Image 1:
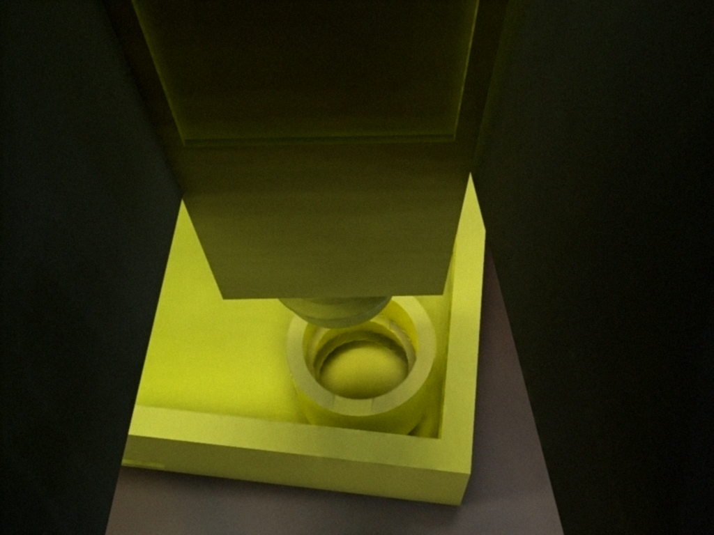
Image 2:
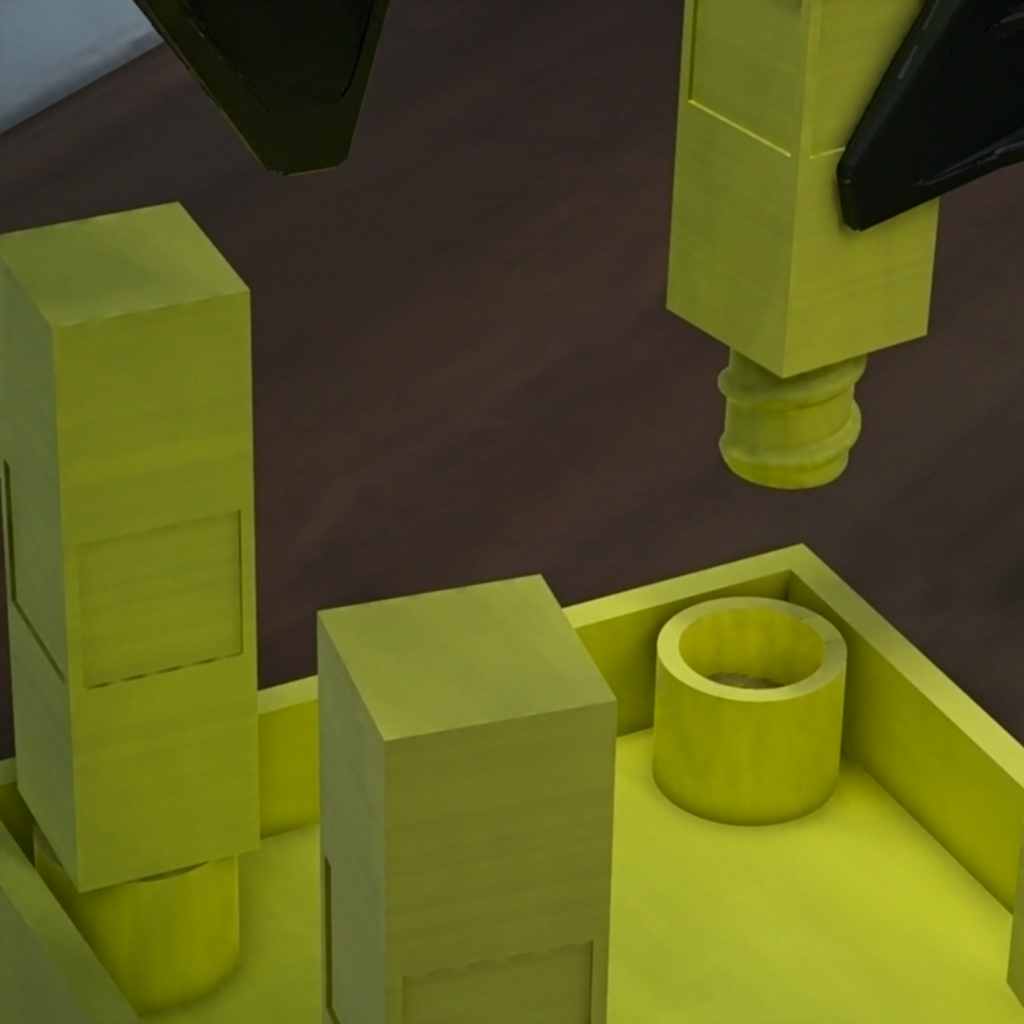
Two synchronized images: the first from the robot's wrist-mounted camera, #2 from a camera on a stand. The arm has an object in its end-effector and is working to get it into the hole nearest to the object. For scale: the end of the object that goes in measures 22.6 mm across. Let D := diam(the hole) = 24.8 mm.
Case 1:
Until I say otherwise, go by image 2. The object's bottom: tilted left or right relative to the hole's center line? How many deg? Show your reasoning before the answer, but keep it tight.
Bottom at [783, 460]
50 mm back along its center line: [805, 180]
If it were straight, that would be at [800, 187]
The difference has a component of 5.0 px right
At about 6.36 px/mm, that's 5.0 / 6.36 = 0.8 mm
Its top leans asin(0.8 / 50) = 1° that way, so its bottom points left
Final answer: left, 1 degree
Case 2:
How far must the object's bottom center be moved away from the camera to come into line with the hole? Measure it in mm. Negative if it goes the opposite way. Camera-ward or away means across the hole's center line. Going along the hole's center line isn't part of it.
0.0
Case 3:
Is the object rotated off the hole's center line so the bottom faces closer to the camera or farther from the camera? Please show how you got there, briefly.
Bottom at [783, 460]
50 mm back along its center line: [805, 180]
If it were straight, that would be at [800, 187]
The difference has a component of 8.2 px farther from the camera
At about 2.88 px/mm, that's 8.2 / 2.88 = 2.8 mm
Its top leans asin(2.8 / 50) = 3° that way, so its bottom points closer to the camera
Final answer: closer
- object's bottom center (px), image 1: [338, 274]
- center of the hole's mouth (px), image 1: [360, 343]
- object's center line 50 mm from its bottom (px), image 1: [326, 94]
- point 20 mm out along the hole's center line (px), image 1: [355, 303]
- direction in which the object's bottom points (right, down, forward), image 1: [0.01, 0.43, 0.90]
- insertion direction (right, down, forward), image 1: [0.04, 0.47, 0.88]
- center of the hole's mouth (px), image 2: [752, 648]
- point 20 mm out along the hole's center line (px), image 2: [757, 547]
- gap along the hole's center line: 37.1 mm
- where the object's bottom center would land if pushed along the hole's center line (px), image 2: [772, 649]
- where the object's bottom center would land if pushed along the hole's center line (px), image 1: [349, 355]
